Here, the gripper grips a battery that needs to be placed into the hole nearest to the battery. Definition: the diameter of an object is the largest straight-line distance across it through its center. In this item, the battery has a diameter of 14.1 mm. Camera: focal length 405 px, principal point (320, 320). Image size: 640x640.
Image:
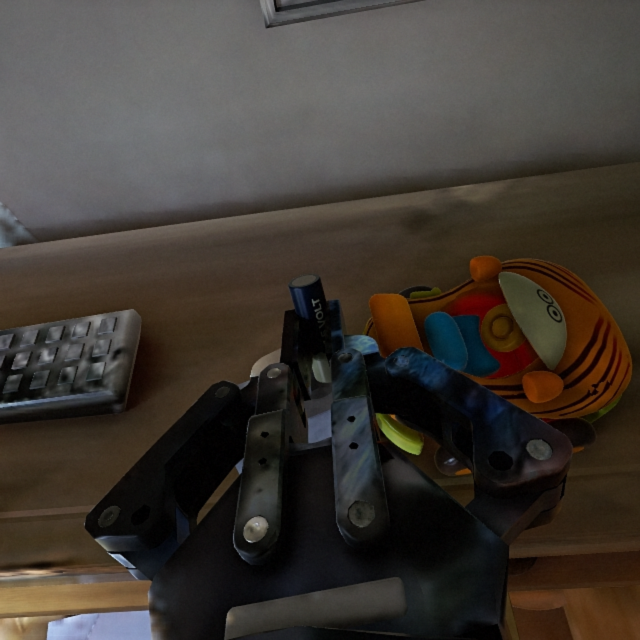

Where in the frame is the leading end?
(330, 376)
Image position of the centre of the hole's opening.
(317, 384)
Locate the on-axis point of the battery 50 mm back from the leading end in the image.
(304, 281)
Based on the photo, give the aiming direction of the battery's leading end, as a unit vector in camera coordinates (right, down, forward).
[0.23, 0.86, 0.45]
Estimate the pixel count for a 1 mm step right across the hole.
2.1
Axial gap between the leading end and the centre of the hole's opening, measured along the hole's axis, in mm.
3 mm
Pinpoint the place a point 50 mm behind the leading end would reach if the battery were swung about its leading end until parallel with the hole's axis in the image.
(305, 285)
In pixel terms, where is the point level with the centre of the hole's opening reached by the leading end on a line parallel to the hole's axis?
(331, 379)
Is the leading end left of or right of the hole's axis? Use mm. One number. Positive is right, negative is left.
7
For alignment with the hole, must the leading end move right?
no
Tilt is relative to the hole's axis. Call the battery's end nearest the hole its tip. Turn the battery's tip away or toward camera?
away
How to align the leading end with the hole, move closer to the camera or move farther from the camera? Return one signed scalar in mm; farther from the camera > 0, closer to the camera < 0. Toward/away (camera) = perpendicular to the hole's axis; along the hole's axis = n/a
0
